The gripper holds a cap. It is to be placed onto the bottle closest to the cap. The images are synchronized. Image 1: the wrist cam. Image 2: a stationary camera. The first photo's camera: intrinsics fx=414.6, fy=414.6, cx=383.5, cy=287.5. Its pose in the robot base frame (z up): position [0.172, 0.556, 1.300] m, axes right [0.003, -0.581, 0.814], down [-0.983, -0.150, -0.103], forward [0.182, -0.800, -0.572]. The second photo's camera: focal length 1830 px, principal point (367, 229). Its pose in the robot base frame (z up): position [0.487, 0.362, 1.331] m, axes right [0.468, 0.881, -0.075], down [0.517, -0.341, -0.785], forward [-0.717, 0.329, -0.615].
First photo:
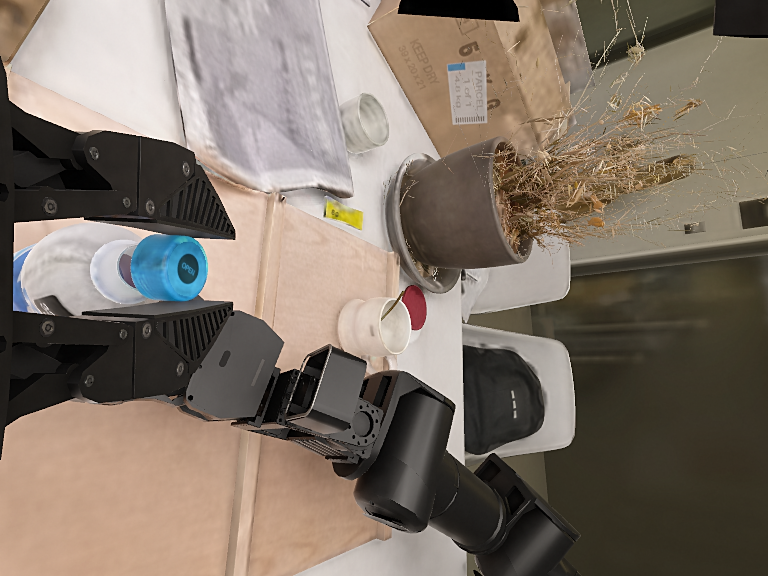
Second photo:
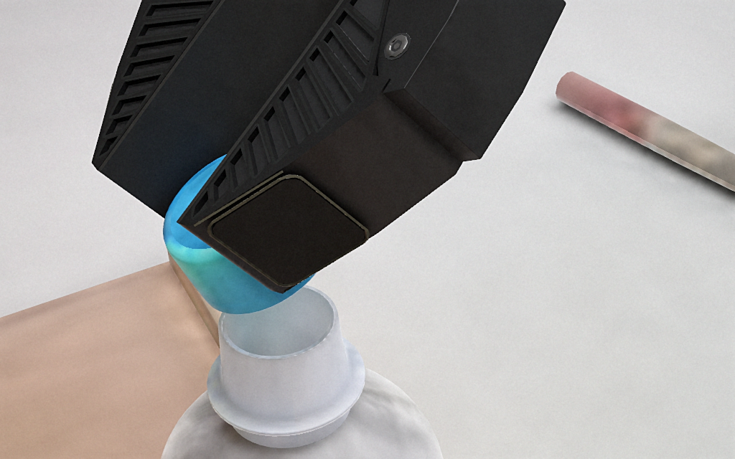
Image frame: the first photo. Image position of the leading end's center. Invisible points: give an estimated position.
(157, 267)
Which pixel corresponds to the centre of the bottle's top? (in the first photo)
(142, 268)
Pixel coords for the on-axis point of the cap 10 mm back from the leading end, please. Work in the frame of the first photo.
(175, 268)
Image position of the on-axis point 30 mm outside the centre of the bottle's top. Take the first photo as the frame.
(174, 259)
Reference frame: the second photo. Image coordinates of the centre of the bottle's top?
(277, 320)
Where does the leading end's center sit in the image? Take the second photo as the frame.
(268, 254)
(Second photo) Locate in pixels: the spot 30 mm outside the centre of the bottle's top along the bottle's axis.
(261, 204)
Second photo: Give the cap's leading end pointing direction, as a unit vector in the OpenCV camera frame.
[0.45, 0.64, 0.62]
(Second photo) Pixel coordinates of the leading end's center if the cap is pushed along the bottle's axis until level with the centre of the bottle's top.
(276, 314)
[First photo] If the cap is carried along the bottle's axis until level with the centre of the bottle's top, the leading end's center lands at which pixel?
(141, 271)
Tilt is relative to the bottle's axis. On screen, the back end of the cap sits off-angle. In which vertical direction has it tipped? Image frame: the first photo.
Down
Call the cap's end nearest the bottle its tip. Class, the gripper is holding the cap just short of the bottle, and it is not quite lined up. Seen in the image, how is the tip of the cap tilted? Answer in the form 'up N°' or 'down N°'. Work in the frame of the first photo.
up 15°
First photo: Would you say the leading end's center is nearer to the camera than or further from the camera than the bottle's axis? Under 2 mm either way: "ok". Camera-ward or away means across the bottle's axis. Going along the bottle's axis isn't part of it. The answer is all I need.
ok
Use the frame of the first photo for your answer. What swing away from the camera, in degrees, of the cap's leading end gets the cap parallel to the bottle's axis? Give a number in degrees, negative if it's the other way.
18
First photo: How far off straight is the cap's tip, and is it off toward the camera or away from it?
18°, toward the camera
